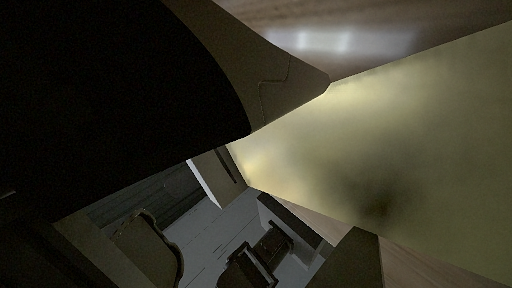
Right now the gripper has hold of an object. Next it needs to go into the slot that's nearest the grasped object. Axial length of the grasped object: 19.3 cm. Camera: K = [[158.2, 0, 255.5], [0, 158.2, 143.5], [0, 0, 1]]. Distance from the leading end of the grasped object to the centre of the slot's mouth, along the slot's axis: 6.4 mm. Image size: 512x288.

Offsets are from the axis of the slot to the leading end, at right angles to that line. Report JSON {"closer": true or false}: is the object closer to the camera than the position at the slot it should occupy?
{"closer": false}
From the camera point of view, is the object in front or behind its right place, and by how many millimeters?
Behind, 15 mm
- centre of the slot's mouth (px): (217, 153)
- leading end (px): (232, 156)
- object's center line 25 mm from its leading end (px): (243, 158)
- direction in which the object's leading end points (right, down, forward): [-0.56, 0.02, 0.83]
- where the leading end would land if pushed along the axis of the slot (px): (229, 156)
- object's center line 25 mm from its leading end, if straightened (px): (243, 158)
